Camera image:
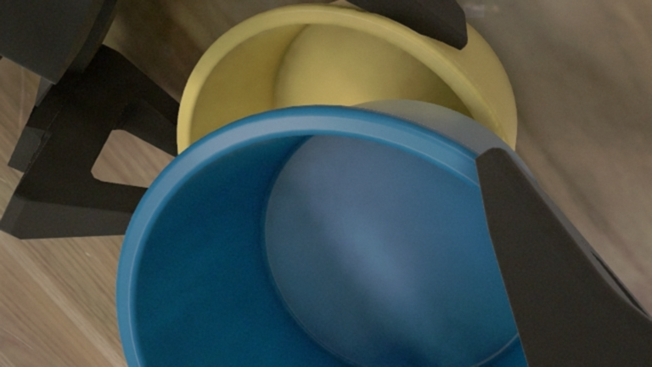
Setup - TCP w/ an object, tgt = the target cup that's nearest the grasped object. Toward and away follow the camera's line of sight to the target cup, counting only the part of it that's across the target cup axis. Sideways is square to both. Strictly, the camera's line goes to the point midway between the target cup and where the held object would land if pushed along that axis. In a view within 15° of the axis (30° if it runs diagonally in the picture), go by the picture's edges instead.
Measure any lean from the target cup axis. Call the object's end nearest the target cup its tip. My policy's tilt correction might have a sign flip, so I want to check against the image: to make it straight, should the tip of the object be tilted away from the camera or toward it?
The tip should be tilted toward the camera.
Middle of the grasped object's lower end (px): [399, 244]
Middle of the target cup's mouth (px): [330, 190]
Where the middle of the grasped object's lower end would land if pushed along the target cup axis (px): [413, 219]

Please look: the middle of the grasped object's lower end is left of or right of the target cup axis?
Right
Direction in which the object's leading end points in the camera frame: [0.32, -0.30, 0.90]
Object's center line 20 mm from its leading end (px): [378, 283]
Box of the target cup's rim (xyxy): [190, 25, 499, 323]
